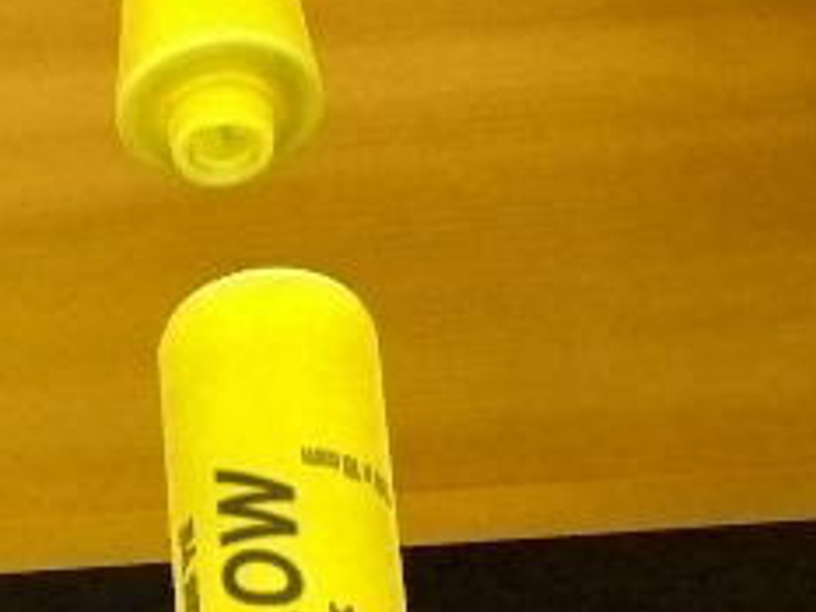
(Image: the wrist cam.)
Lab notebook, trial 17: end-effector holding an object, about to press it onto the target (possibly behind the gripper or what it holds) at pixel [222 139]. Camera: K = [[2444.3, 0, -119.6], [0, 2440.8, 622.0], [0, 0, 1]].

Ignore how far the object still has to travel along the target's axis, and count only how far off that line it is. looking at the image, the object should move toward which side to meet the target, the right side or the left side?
the left side
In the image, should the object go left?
Yes
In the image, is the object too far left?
No
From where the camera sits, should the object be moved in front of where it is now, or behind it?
in front
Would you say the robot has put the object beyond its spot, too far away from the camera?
Yes
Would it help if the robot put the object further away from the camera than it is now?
No
